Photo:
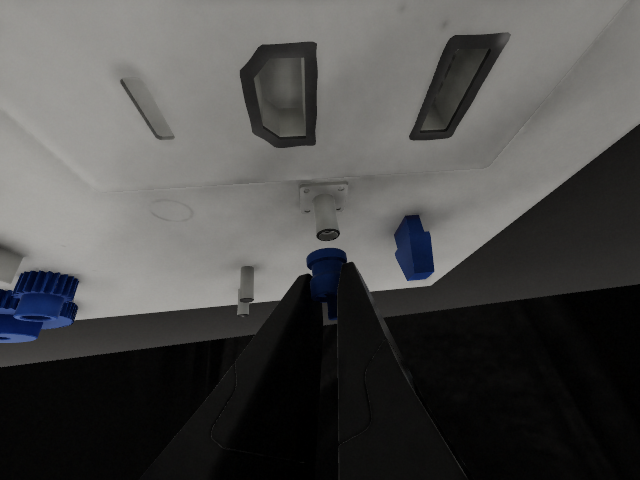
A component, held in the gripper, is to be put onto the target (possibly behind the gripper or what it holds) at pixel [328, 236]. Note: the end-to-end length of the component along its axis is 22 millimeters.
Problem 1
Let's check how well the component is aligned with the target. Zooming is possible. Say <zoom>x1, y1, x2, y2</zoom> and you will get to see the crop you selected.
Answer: <zoom>250, 200, 380, 330</zoom>
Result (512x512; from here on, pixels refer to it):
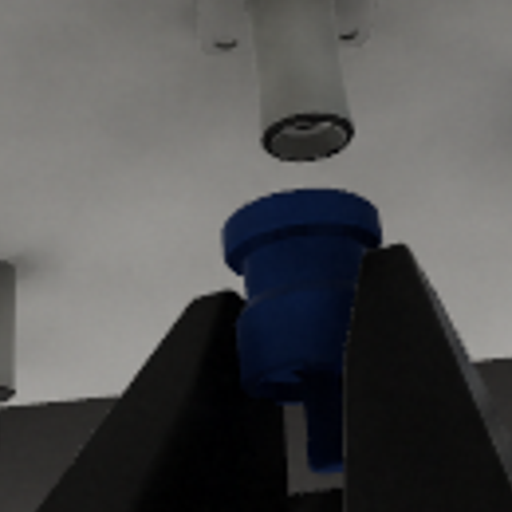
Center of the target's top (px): [308, 141]
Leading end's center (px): [299, 221]
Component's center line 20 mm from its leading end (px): [327, 442]
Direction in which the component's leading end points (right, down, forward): [-0.10, -0.88, 0.46]
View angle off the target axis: 62 degrees
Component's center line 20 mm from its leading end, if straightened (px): [328, 442]
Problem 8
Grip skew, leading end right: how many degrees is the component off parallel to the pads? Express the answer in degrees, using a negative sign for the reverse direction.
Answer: 0
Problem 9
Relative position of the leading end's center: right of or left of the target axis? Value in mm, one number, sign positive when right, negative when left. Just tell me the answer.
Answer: -2
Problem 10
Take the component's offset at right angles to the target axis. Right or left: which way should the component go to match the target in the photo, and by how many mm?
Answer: Right, 2 mm
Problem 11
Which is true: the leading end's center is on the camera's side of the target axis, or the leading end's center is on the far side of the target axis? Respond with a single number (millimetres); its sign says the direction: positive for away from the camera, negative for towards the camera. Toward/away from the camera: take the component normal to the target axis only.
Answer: 4
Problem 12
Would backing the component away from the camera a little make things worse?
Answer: Yes
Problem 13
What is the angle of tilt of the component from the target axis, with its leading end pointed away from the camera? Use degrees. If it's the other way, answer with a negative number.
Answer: 0
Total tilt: 0 degrees
